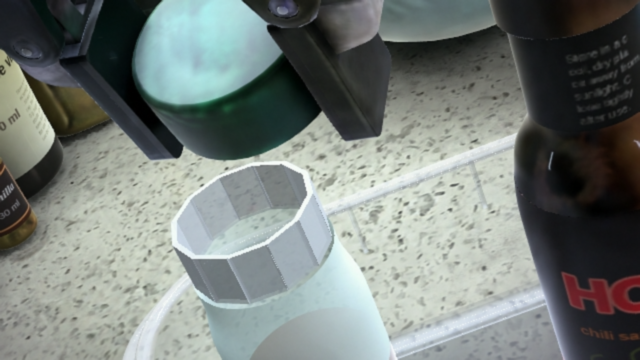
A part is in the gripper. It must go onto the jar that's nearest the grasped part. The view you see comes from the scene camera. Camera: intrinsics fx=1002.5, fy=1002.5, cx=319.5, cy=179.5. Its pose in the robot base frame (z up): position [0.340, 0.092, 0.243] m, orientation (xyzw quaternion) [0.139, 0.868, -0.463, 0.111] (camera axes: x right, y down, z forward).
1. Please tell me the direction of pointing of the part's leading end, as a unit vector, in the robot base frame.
[-0.13, -0.28, -0.95]
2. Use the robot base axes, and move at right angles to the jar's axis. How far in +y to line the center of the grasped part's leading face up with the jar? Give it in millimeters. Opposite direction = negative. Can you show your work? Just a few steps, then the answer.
Move right ≈ -15.1 mm, along [-0.99, -0.14, 0.00]
Move away from the camera ≈ 8.4 mm, along [0.14, -0.99, 0.00]
y: -15.1 × -0.14 + 8.4 × -0.99 = -6.2 mm
Answer: -6.2
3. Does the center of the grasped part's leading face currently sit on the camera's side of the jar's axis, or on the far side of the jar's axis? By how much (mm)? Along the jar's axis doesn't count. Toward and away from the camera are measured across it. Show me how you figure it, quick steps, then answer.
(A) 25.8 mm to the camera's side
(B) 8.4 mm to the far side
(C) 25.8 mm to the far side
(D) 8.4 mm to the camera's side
Leading end at (256, 79), jar at (240, 207)
Gap along the axis ≈ 33.1 mm
Pushed straight on, it lands at (308, 198)
Its miss has a component of 19.8 px towards the camera
Scale that way ≈ 2.36 px/mm
Offset = 19.8 / 2.36 = 8.4 mm
Answer: D
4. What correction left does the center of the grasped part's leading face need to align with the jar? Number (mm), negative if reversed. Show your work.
Leading end at (256, 79), jar at (240, 207)
Gap along the axis ≈ 33.1 mm
Pushed straight on, it lands at (308, 198)
Its miss has a component of 65.0 px right
Scale that way ≈ 4.3 px/mm
Offset = 65.0 / 4.3 = 15.1 mm
Answer: 15.1
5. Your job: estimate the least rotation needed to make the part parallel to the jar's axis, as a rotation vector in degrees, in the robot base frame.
[16, -8, 0]
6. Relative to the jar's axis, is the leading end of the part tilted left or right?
right
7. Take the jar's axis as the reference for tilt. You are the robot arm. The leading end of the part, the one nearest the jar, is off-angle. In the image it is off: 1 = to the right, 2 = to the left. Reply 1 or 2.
1
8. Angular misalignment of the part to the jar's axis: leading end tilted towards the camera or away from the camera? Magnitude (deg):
away, 15 deg
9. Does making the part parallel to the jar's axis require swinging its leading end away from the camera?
no
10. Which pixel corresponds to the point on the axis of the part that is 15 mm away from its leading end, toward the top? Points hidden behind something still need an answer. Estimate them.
(224, 33)
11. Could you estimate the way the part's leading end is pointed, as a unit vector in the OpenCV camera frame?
[0.39, 0.54, 0.74]
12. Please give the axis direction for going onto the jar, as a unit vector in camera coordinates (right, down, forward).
[0.32, 0.77, 0.55]
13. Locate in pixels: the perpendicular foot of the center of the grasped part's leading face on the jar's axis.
(185, 92)
